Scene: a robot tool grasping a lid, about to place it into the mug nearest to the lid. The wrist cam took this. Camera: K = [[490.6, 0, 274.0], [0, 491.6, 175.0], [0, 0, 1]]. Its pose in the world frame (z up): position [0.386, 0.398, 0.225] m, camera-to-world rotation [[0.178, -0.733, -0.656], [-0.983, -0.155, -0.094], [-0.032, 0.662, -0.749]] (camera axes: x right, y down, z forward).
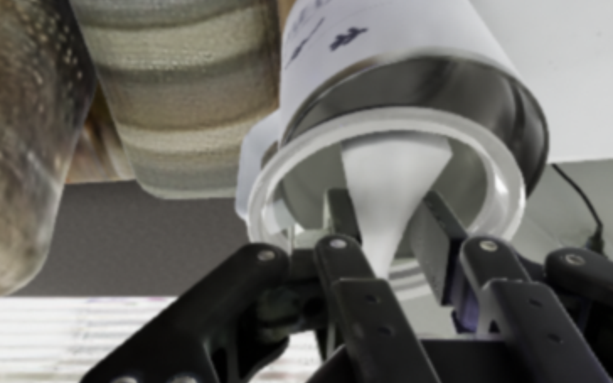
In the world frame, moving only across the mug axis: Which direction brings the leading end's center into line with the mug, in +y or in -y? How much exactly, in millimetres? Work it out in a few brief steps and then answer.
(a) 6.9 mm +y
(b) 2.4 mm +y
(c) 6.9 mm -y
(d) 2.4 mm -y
Move right ≈ 12.2 mm, along [0.47, -0.88, 0.00]
Move away from the camera ≈ -8.2 mm, along [-0.88, -0.47, 0.00]
y: 12.2 × -0.88 + -8.2 × -0.47 = -6.9 mm
Answer: c
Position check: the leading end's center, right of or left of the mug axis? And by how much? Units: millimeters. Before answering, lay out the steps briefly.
Leading end at (377, 203), mug at (408, 175)
Gap along the axis ≈ 2.0 mm
Pushed straight in, it lands at (376, 199)
Its miss has a component of 36.2 px left
Scale that way ≈ 2.98 px/mm
Offset = 36.2 / 2.98 = 12.1 mm
Answer: 12.1 mm left
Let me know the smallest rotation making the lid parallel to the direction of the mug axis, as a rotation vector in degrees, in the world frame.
[-1, 1, 0]
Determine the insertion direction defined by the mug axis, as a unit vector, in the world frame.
[0.00, 0.00, -1.00]
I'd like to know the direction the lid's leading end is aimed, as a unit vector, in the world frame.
[0.02, 0.02, -1.00]
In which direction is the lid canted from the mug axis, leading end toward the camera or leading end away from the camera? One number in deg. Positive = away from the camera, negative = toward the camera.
-1
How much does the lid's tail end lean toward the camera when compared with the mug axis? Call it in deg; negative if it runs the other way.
-1
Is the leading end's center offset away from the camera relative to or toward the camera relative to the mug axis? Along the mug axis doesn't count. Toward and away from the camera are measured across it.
Away
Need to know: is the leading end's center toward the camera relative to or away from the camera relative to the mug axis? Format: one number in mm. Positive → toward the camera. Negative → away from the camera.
-8.2
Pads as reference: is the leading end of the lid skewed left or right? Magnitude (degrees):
0°
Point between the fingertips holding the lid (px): (378, 213)
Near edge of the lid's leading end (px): (353, 107)
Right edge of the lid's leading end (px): (504, 178)
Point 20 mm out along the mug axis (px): (419, 219)
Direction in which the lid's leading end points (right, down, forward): [0.02, -0.68, 0.73]
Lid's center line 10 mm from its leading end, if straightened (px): (381, 224)
